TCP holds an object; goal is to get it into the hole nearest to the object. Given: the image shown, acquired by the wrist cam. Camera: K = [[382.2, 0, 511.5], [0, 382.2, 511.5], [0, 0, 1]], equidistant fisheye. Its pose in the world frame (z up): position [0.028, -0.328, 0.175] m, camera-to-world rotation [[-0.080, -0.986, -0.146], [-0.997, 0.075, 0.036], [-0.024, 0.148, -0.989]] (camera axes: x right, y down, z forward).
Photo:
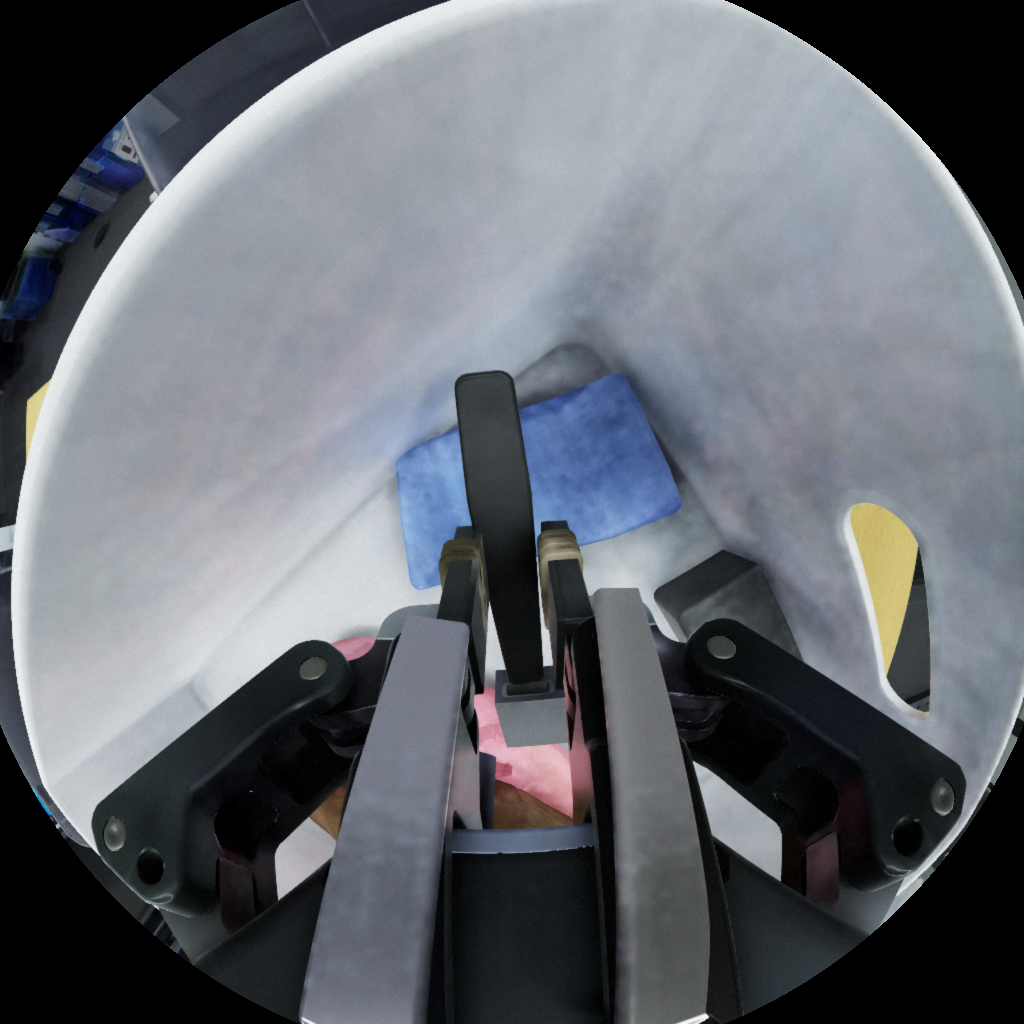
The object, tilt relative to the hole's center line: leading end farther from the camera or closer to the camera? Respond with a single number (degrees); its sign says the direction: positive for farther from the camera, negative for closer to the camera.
1
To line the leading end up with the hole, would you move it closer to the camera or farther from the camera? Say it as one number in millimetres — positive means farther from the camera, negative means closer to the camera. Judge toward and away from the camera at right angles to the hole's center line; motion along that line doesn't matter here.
-2.5
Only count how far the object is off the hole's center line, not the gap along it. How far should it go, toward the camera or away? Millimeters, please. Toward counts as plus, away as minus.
+2.5 mm
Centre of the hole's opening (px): (527, 688)
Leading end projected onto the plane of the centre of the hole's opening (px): (527, 683)
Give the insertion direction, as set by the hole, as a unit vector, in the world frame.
[-0.94, -0.03, -0.34]
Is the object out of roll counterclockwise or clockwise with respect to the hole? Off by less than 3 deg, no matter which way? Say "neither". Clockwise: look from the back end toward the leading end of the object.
Counterclockwise
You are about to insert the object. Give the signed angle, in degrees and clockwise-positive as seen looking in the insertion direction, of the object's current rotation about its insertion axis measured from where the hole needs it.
-7°
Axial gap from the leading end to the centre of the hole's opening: 1.7 mm
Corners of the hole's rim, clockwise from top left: (506, 684), (548, 680), (549, 692), (506, 695)
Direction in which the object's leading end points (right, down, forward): [0.11, 0.87, 0.48]
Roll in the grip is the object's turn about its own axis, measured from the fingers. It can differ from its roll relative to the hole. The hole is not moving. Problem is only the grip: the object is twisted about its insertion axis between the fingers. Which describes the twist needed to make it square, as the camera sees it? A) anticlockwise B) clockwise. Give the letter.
B
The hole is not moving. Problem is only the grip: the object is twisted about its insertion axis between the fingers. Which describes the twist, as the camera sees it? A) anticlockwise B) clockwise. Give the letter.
A
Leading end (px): (526, 680)
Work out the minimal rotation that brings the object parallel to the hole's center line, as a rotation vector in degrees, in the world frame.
[0, 1, 0]
